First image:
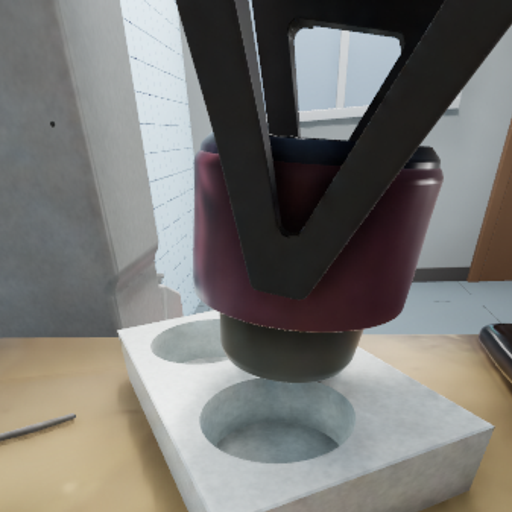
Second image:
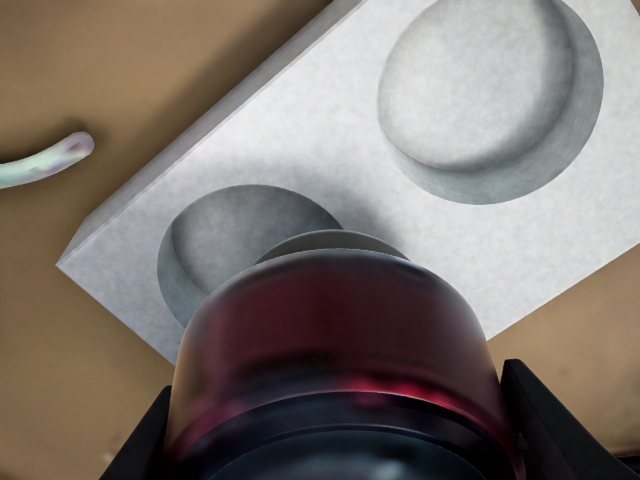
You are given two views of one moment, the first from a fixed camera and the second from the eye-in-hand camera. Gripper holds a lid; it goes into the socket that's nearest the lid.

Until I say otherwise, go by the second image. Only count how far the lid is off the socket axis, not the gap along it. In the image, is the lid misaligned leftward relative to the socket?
No
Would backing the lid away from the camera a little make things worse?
No
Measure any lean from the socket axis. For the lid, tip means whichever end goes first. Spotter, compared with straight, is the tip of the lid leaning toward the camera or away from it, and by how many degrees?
Toward the camera, 7°
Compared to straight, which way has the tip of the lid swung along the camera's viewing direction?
Toward the camera
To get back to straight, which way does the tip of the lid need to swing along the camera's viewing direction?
Away from the camera
